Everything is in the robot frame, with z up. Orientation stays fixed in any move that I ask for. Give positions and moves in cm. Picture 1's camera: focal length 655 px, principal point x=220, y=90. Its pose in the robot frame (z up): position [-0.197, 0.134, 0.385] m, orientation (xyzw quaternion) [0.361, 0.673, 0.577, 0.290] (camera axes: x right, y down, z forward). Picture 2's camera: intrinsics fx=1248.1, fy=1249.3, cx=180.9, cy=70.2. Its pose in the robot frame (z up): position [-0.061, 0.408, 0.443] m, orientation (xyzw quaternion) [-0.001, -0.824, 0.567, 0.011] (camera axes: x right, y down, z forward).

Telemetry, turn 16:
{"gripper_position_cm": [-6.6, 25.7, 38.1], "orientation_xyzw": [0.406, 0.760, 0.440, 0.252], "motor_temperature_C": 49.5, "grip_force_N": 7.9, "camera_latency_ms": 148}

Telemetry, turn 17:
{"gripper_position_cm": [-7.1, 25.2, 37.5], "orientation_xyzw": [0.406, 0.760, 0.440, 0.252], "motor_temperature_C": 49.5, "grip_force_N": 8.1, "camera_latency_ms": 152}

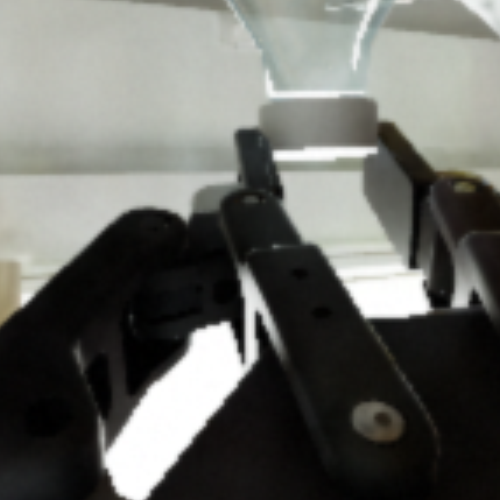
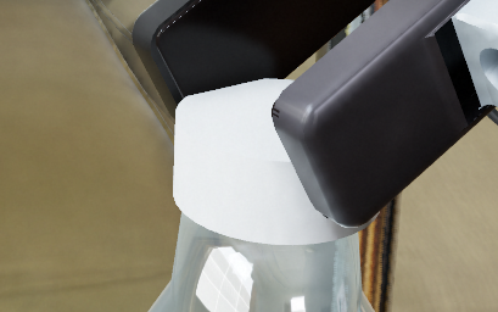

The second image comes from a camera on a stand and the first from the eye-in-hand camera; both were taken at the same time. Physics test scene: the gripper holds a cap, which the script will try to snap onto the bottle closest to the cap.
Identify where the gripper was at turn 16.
[-6.6, 25.7, 38.1]
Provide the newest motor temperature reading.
49.5 C
